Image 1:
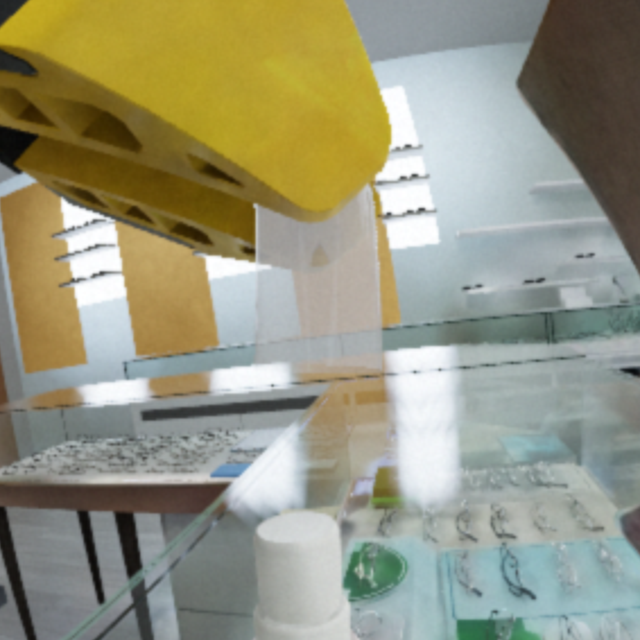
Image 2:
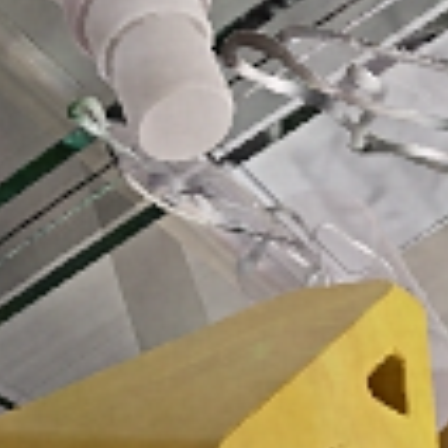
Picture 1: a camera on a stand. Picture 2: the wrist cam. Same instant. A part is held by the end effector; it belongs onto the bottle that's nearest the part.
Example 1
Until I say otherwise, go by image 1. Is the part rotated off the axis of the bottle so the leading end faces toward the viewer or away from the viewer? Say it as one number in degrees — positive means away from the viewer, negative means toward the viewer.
-10
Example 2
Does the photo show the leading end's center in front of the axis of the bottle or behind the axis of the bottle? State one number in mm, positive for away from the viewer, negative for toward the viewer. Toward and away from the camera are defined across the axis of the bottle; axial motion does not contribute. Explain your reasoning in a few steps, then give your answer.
Image 1: leading end at [318, 370], bottle at [295, 526]
Image 2: leading end at [307, 252], bottle at [185, 126]
Let g be the gap along the axis, d the offset away from image 1's camera, and s the offset to the right in image 1
s ≈ 5.2 mm
In image 1 it looks 18.9 mm out along the axis: 0.92 g + 0.38 d - 0.01 s = 18.9
In image 2 it looks 17.5 mm out along the axis: 0.72 g - 0.6 d - 0.35 s = 17.5
Solving: g = 22.7 mm, d = -5.0 mm
Answer: -5.0
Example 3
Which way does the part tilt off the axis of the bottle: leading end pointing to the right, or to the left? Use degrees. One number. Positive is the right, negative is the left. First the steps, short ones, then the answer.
Leading end at [318, 370]
10 mm back along its center line: [317, 292]
If it were straight, that would be at [307, 291]
The difference has a component of 11.2 px to the right
At about 7.77 px/mm, that's 11.2 / 7.77 = 1.4 mm
Its back end leans asin(1.4 / 10) = 8° that way, so its leading end points to the left
Answer: -8
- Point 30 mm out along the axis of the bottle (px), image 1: [271, 317]
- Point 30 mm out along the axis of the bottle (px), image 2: [266, 321]
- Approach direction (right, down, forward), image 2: [-0.38, -0.70, 0.60]
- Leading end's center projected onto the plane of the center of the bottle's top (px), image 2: [243, 113]
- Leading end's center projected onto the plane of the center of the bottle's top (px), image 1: [333, 536]
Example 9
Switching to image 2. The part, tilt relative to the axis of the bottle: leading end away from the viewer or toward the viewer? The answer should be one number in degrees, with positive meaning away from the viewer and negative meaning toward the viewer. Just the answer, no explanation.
+12
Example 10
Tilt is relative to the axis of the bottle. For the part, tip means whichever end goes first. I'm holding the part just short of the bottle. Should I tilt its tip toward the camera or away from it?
Toward the camera.
